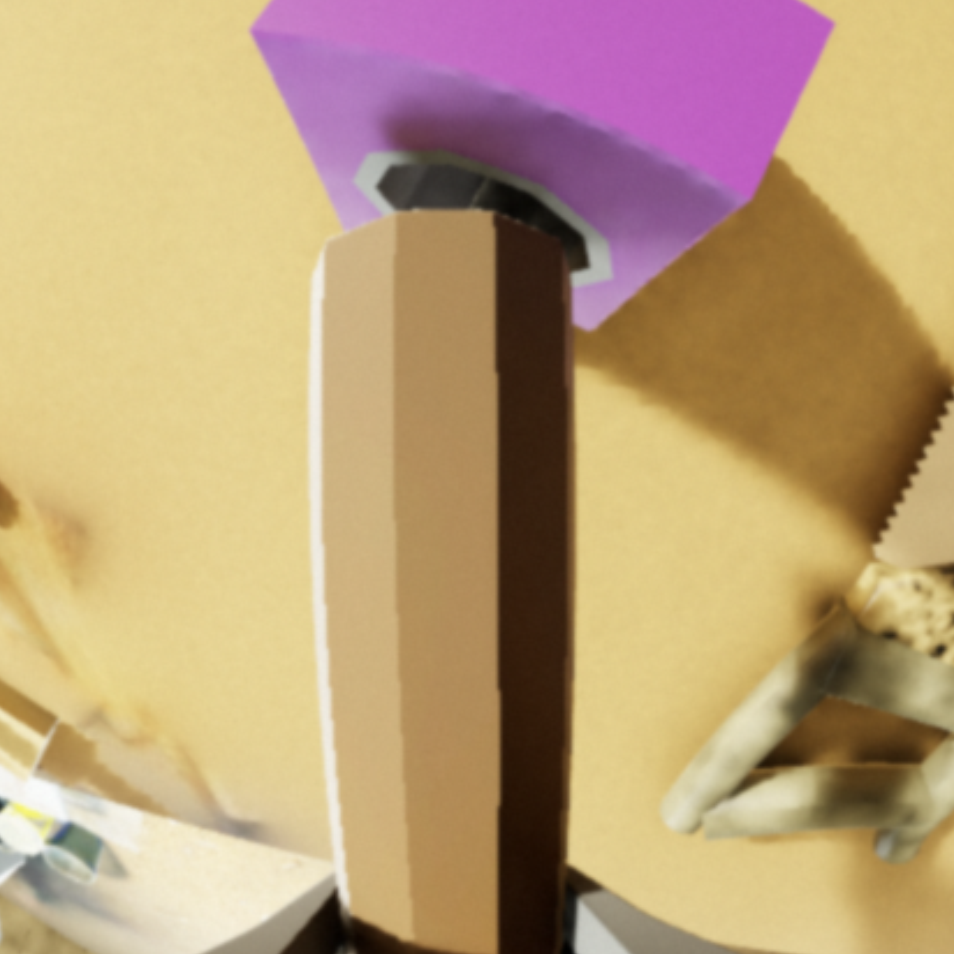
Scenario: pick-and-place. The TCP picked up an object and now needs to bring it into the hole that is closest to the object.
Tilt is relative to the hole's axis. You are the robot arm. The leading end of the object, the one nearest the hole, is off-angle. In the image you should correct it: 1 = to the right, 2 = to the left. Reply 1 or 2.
1

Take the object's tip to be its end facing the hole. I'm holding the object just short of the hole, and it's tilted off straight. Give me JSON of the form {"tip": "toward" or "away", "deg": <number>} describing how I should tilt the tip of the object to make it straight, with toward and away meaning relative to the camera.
{"tip": "toward", "deg": 12}

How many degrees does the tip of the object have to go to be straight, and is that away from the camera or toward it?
12°, toward the camera

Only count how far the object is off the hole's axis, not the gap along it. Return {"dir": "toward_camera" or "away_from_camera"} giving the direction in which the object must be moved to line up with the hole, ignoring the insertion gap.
{"dir": "away_from_camera"}

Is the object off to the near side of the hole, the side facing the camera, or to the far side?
near

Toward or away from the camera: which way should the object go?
Away from the camera
